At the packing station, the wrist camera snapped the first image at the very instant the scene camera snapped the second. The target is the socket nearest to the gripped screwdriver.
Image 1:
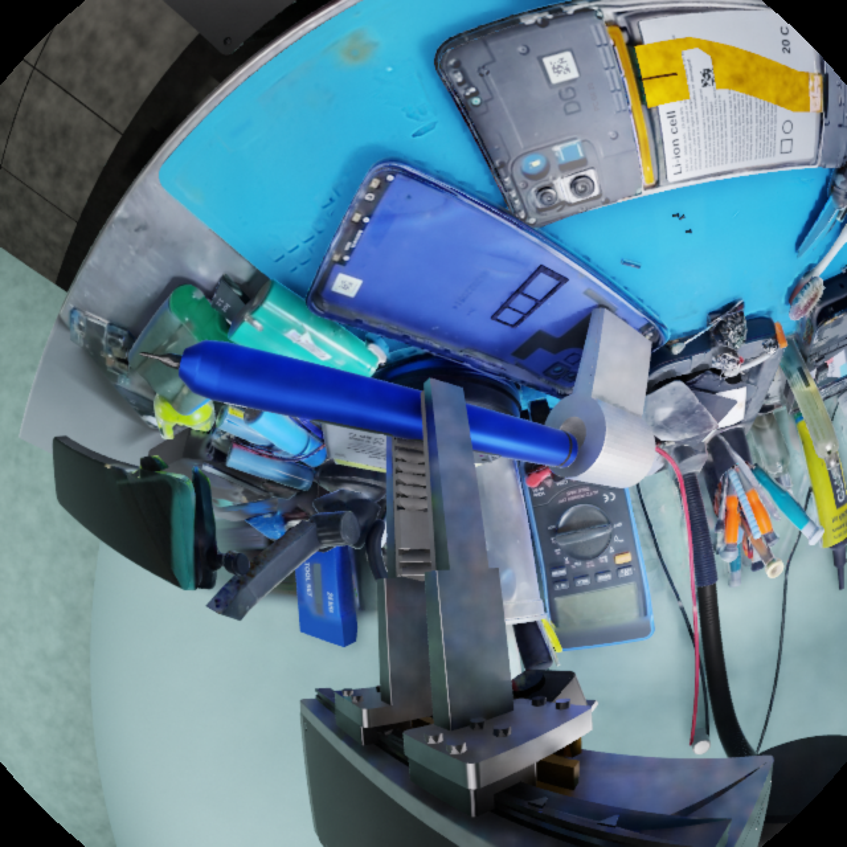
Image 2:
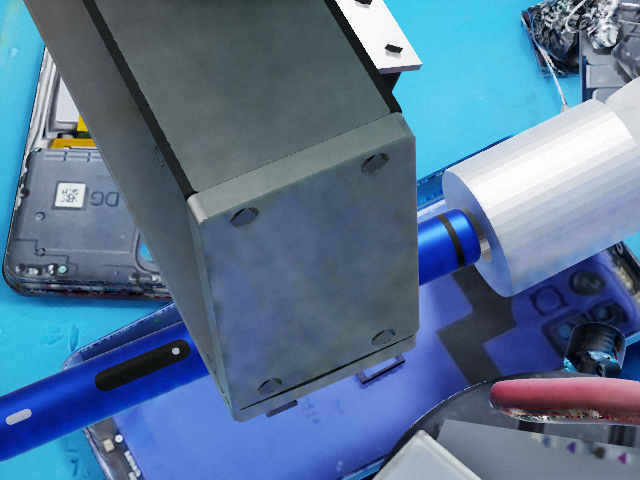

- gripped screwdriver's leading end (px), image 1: (565, 450)
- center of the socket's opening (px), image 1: (571, 434)
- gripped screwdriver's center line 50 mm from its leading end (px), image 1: (482, 430)
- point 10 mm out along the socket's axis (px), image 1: (557, 430)
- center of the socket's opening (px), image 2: (476, 234)
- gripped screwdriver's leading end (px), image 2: (470, 232)
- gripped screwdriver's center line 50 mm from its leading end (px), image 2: (306, 301)
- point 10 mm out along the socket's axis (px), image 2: (445, 249)
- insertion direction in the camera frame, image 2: [0.88, -0.43, 0.18]
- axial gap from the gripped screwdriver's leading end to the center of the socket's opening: 3.2 mm
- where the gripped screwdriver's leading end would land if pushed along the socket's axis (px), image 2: (480, 227)
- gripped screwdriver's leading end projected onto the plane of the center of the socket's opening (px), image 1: (570, 451)
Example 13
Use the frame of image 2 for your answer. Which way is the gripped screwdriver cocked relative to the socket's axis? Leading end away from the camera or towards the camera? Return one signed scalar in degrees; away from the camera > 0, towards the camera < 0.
1
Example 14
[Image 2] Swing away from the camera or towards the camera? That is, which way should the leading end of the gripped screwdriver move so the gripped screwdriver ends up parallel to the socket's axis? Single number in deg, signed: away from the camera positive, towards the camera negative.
-1
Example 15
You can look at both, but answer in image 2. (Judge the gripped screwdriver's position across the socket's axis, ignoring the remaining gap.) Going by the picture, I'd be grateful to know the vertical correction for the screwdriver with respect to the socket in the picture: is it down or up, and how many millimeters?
Down, 1.0 mm
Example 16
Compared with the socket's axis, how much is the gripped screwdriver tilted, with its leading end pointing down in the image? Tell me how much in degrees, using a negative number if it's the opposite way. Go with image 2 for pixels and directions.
4
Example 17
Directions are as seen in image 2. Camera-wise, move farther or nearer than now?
Farther
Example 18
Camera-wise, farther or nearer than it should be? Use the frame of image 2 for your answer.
Nearer
